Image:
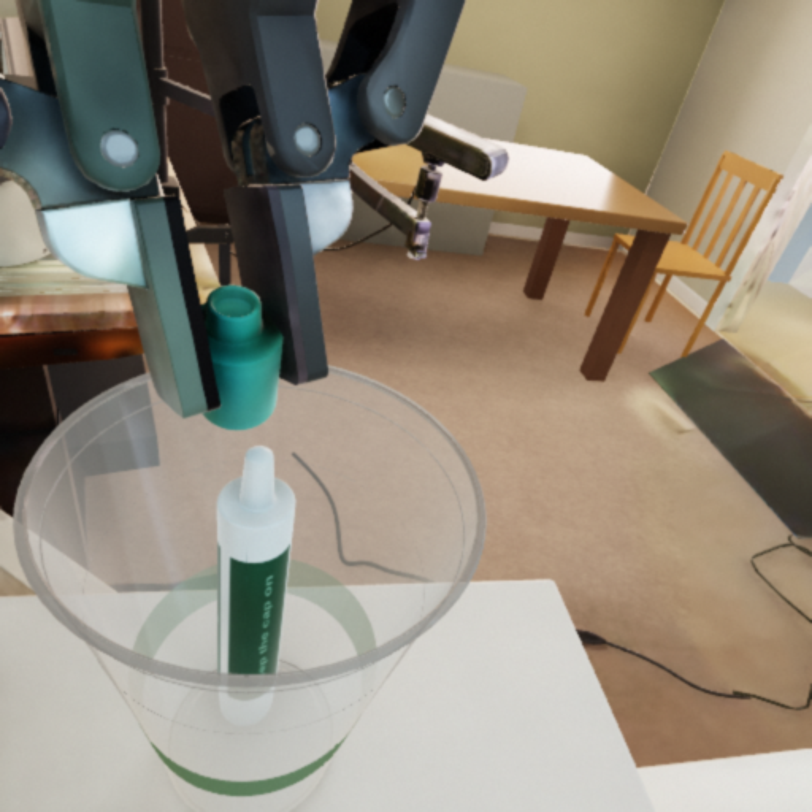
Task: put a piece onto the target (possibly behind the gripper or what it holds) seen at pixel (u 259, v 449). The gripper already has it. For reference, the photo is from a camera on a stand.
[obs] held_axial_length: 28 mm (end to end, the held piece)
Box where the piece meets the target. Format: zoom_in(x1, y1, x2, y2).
zoom_in(100, 230, 360, 490)
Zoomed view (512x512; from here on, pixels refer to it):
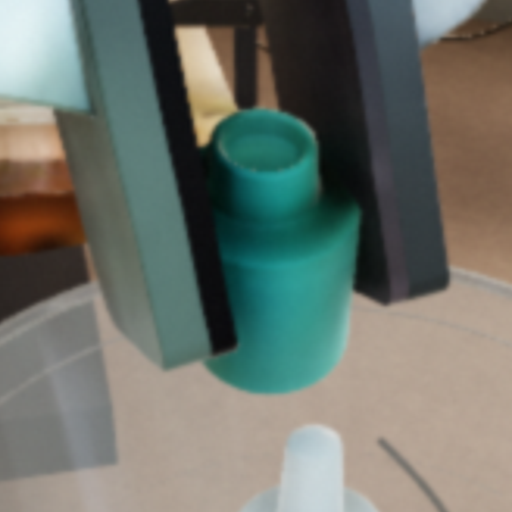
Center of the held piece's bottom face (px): [269, 333]
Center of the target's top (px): [314, 432]
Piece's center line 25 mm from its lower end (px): [264, 161]
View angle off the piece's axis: 41.4 deg
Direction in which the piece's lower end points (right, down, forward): [-0.19, 0.65, 0.73]
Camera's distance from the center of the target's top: 13.5 cm
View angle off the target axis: 49.5 deg
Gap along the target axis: 8 mm
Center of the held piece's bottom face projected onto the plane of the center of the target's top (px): [268, 389]

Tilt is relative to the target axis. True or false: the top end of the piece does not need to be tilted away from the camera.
False

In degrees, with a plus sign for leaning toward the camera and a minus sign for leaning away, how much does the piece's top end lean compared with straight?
+12.7°

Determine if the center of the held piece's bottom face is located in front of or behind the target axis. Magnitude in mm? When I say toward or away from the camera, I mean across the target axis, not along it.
Behind, 7 mm

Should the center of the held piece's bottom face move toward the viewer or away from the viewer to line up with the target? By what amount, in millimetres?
Toward, 7 mm

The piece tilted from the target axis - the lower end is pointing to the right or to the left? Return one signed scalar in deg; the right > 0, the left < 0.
1.7
